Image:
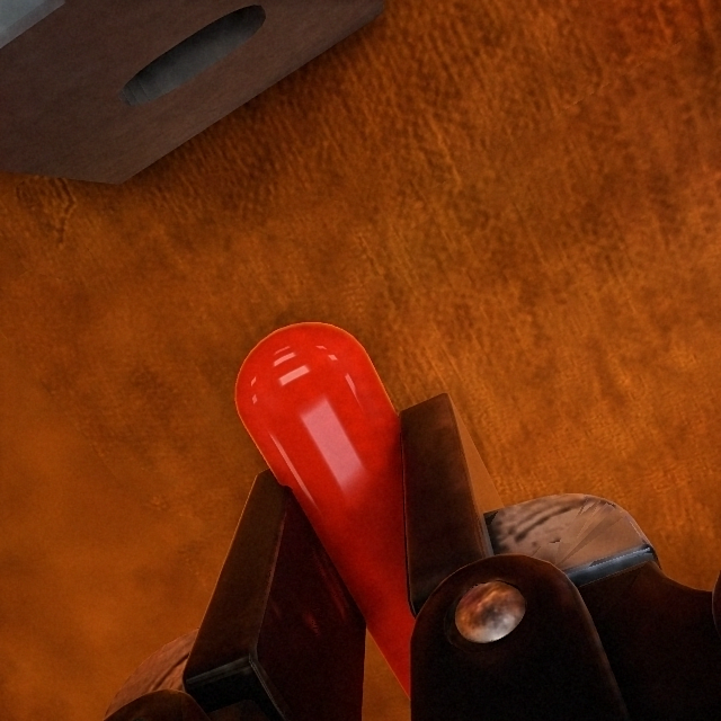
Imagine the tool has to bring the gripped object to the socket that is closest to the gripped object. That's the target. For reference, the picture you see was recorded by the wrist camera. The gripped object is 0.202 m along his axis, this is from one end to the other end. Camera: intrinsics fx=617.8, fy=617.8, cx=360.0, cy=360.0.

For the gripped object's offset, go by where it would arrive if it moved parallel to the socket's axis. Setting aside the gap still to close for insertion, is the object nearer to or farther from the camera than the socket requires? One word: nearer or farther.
farther
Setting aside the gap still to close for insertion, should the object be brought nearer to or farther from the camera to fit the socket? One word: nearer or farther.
nearer
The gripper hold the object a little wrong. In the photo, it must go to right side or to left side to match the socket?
Right side
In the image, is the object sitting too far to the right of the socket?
No
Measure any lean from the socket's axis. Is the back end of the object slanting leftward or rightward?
It slants leftward.
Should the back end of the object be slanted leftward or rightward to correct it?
It should be slanted rightward.
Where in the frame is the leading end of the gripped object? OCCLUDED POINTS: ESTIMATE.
(275, 331)
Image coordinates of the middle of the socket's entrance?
(193, 57)
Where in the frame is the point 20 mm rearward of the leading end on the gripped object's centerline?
(348, 465)
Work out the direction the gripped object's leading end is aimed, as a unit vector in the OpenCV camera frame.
[-0.45, -0.87, -0.21]
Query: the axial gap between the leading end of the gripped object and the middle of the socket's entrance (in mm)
31.2
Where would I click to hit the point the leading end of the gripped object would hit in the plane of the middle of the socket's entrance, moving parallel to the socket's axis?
(129, 101)
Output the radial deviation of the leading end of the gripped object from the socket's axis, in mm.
9.0
